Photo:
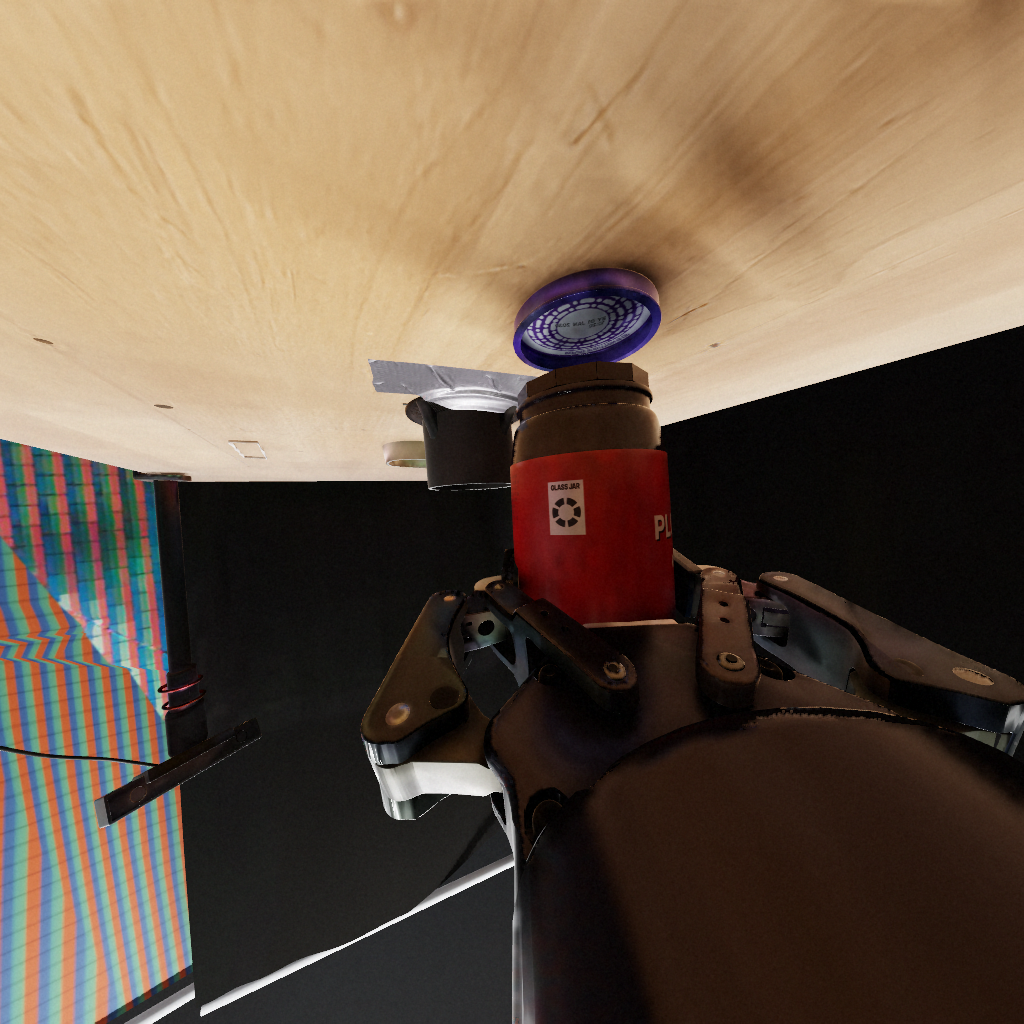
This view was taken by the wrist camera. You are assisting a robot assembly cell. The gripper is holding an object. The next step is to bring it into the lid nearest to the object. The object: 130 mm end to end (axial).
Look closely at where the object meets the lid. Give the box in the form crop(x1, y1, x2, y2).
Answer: crop(360, 220, 910, 770)
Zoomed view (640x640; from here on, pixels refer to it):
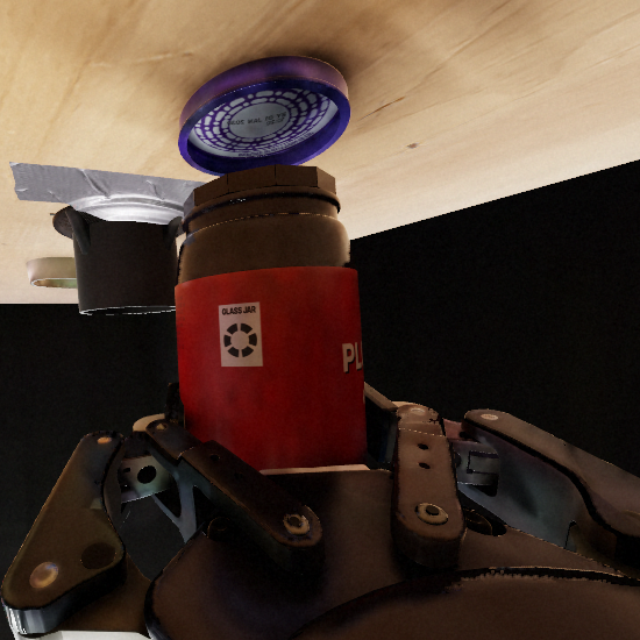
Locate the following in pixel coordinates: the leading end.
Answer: (255, 197)
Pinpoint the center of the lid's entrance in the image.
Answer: (259, 139)
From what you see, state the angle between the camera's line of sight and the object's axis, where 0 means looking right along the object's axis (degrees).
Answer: 70°
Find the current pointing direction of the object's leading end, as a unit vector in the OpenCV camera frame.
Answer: [-0.06, -1.00, -0.02]
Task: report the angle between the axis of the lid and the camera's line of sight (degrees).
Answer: 63°
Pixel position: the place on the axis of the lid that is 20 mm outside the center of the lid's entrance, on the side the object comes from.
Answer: (262, 189)
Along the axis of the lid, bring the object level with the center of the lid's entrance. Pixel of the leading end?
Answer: (252, 141)
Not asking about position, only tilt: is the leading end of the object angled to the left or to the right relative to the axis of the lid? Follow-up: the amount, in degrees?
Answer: 0°
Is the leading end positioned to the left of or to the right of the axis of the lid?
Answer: left
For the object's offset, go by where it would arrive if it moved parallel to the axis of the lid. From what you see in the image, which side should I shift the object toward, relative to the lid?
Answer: The right
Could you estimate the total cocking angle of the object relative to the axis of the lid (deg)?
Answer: 0°
